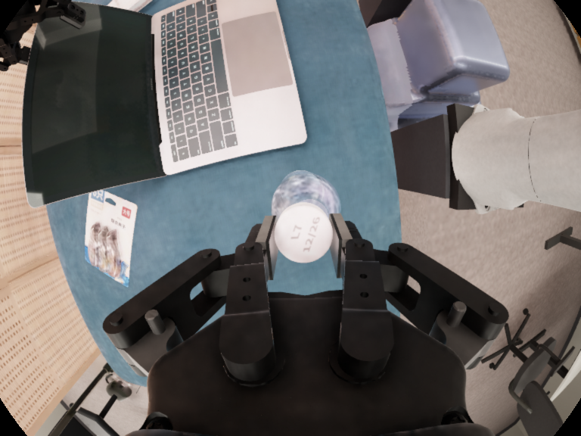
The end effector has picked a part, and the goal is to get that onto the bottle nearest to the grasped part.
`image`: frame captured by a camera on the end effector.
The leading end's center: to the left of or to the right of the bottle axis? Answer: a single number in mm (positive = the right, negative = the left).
-5
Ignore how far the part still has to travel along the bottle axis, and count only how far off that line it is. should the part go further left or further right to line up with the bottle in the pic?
further right
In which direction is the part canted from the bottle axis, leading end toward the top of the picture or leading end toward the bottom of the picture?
Down
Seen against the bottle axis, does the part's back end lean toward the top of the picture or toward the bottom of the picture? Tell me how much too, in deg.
Up, 4°
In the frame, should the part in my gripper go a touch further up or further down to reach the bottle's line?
up
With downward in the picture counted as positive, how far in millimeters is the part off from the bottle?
+3 mm
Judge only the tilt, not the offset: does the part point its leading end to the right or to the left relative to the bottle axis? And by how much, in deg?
Right, 2°
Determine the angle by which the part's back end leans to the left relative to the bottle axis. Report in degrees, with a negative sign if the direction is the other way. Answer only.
2
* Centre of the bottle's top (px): [309, 218]
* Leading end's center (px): [303, 228]
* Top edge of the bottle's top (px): [309, 199]
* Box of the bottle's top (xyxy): [290, 199, 328, 237]
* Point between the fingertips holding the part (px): [303, 233]
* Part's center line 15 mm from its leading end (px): [303, 233]
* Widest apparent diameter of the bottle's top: 39 px
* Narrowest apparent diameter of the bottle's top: 38 px
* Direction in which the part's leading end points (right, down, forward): [0.04, -0.13, 0.99]
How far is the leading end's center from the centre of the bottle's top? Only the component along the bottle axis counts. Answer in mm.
Hard to tell from nearly end-on: roughly 7 to 23 mm. A look from the side would settle it.
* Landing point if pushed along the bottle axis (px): [302, 223]
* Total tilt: 4°
